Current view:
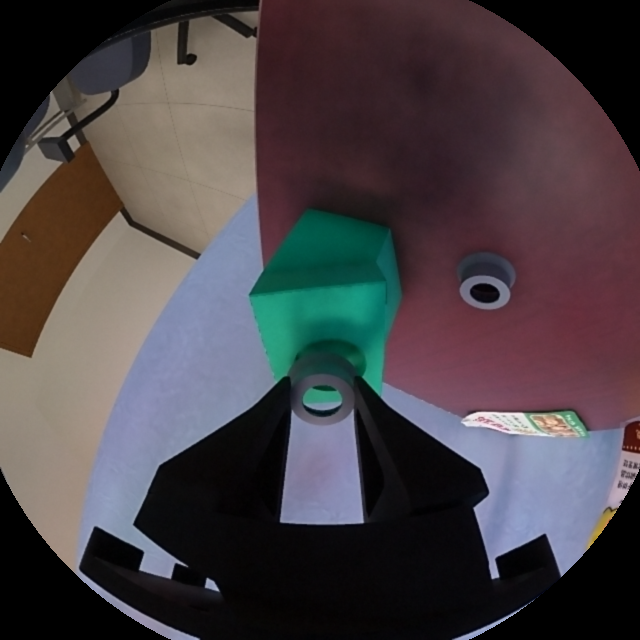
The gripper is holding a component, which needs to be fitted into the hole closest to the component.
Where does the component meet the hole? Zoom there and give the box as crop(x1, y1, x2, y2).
crop(260, 290, 410, 440)
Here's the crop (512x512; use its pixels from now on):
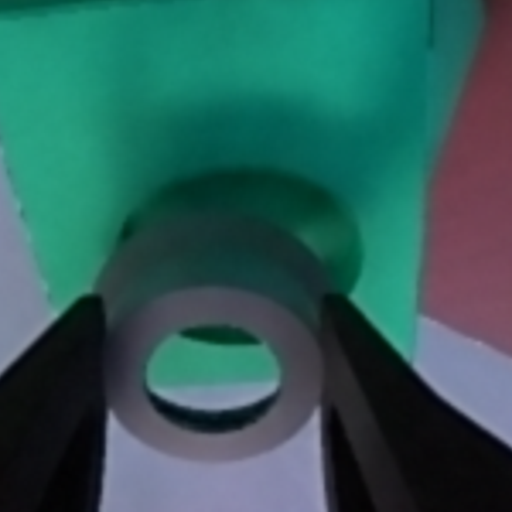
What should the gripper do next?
Swing the component's rear end 15° to the far side, pivoting on its leading end. Move the component 4 mm right and 5 mm to the near side. Then push it straight in.
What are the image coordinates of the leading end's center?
(213, 322)
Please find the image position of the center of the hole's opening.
(239, 264)
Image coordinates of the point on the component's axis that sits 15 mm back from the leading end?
(212, 381)
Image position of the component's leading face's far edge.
(215, 418)
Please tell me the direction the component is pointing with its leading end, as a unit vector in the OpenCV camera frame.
[0.02, -0.31, 0.95]
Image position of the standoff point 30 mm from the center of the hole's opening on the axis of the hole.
(242, 423)
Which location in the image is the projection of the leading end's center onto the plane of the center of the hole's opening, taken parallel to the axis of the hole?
(213, 285)
